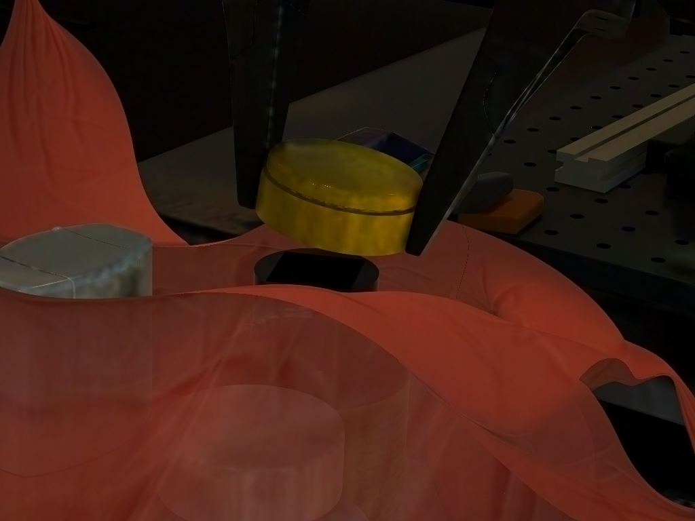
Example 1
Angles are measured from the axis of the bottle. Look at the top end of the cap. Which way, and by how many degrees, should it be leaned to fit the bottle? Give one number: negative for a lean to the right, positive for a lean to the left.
+9.4°

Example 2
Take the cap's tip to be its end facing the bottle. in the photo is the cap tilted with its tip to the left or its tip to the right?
left

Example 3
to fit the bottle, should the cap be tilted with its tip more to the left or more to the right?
right

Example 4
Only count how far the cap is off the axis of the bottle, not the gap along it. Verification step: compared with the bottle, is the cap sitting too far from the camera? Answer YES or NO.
NO

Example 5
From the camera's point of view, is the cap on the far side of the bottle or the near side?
The near side

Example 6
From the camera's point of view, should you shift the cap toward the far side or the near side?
The far side

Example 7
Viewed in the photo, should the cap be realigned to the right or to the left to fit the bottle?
Left
